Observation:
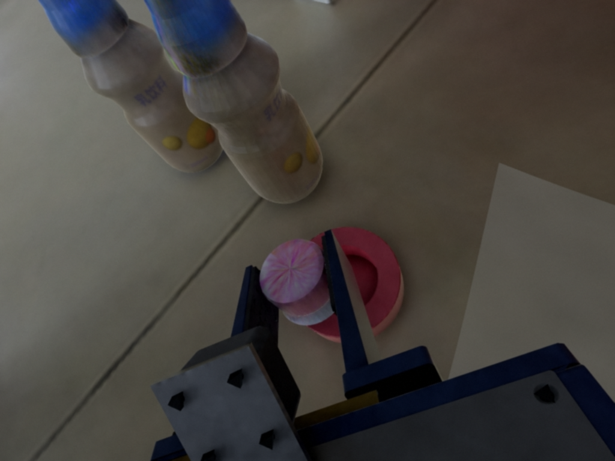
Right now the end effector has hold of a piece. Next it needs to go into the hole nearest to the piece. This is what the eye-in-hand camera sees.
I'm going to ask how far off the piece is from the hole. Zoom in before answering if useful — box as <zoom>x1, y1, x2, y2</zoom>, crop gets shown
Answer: <zoom>210, 200, 400, 390</zoom>
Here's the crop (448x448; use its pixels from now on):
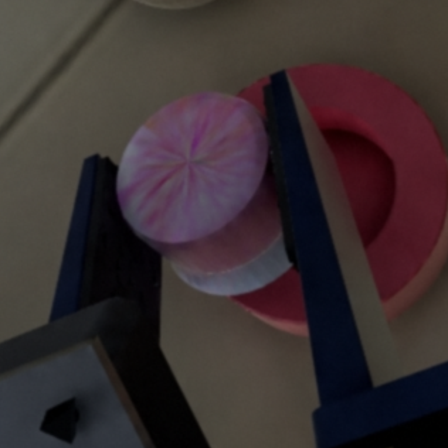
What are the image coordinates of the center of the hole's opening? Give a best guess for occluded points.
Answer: (309, 185)
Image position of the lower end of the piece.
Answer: (238, 212)
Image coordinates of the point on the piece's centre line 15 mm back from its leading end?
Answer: (210, 183)
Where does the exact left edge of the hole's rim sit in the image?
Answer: (228, 193)
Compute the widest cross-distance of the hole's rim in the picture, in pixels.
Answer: 171
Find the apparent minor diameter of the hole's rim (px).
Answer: 159
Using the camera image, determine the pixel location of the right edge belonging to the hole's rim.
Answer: (395, 176)
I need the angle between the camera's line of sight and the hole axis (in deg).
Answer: 22
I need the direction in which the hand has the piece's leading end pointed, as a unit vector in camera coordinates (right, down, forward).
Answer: [0.41, 0.53, 0.75]
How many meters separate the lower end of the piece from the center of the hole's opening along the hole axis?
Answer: 0.017 m
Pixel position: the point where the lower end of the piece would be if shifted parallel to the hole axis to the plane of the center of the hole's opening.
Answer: (259, 232)
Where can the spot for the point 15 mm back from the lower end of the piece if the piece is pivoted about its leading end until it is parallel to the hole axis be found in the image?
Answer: (217, 191)
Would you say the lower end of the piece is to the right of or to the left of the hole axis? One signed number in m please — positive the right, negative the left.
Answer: -0.013
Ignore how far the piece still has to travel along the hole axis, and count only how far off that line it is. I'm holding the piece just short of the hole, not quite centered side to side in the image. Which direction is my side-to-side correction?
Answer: Rightward.
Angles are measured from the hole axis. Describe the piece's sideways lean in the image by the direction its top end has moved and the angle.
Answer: Left, 6°
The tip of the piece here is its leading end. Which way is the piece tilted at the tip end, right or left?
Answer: Right
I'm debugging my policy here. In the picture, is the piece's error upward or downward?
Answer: Downward
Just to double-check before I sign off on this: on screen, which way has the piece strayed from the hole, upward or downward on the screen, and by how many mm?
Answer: Downward, 11 mm
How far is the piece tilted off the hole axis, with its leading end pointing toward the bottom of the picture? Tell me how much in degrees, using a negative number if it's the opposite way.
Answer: 8
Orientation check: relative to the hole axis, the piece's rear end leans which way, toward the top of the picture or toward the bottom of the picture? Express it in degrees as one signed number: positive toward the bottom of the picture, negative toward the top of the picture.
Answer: -8
